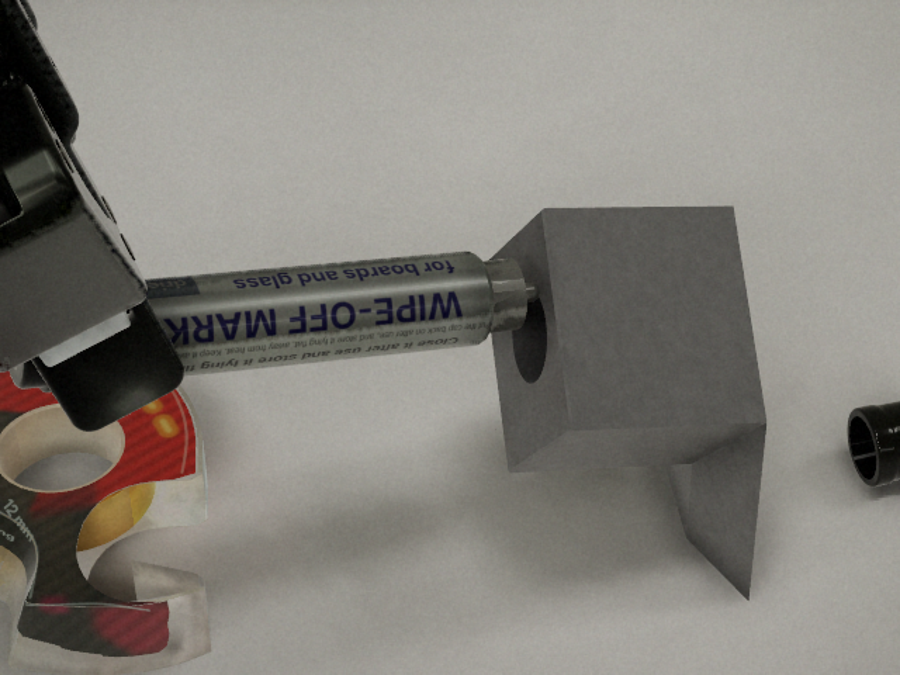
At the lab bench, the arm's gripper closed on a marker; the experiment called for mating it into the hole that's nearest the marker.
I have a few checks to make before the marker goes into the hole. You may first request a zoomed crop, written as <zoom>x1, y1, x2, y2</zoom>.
<zoom>170, 60, 660, 550</zoom>
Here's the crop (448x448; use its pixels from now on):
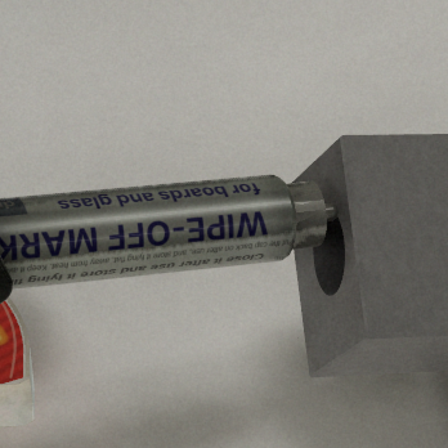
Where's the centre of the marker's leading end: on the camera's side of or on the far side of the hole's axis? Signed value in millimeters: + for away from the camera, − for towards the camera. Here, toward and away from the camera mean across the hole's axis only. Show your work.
Leading end at (337, 210), hole at (328, 251)
Gap along the axis ≈ 1.5 mm
Pushed straight in, it lands at (343, 210)
Its miss has a component of 16.0 px towards the camera
Scale that way ≈ 1.68 px/mm
Offset = 16.0 / 1.68 = 9.5 mm
Answer: -9.5
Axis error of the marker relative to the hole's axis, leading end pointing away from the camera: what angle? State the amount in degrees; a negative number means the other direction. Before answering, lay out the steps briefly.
Leading end at (337, 210)
50 mm back along its center line: (118, 232)
If it were straight, that would be at (112, 216)
The difference has a component of 4.9 px towards the camera
At about 1.29 px/mm, that's 4.9 / 1.29 = 3.8 mm
Its rear end leans asin(3.8 / 50) = 4° that way, so its leading end points away from the camera
Answer: 4
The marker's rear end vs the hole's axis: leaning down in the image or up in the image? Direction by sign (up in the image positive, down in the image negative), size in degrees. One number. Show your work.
Leading end at (337, 210)
50 mm back along its center line: (118, 232)
If it were straight, that would be at (112, 216)
The difference has a component of 16.2 px down in the image
At about 4.86 px/mm, that's 16.2 / 4.86 = 3.3 mm
Its rear end leans asin(3.3 / 50) = 4° that way, so its leading end points up in the image
Answer: -4
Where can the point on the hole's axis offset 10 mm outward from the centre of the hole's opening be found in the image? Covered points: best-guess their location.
(285, 253)
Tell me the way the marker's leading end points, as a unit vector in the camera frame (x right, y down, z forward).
[0.91, -0.10, 0.40]
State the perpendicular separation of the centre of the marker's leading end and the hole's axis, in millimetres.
13.0 mm
